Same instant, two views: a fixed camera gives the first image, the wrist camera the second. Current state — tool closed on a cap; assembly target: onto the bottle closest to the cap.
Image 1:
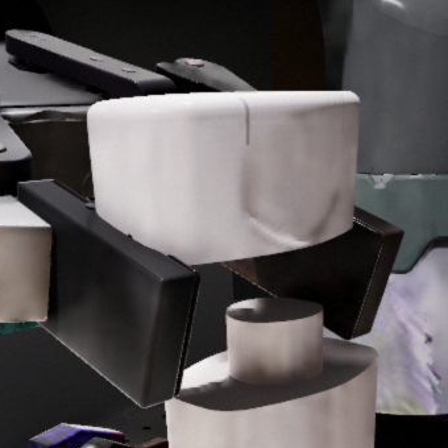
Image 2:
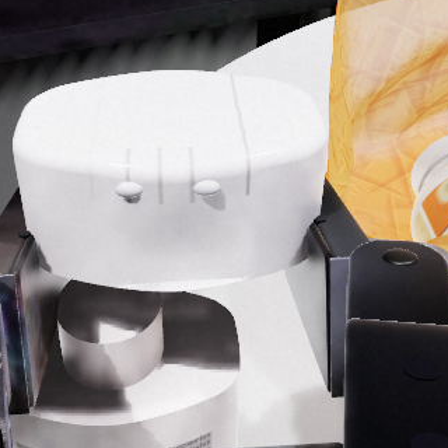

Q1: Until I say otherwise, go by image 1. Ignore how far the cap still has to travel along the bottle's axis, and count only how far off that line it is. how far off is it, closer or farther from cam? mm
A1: closer, 9.6 mm
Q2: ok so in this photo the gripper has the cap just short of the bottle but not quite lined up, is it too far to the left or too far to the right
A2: too far to the left
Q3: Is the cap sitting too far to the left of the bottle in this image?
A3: Yes
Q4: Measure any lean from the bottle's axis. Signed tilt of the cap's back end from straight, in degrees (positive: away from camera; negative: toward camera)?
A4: -1.9°
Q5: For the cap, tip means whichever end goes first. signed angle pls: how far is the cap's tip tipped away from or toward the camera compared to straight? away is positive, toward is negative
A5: +1.9°
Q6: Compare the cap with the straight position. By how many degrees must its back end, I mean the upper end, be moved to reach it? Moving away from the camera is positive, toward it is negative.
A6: +1.9°
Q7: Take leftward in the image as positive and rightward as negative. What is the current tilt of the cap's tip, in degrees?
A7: 1.7°
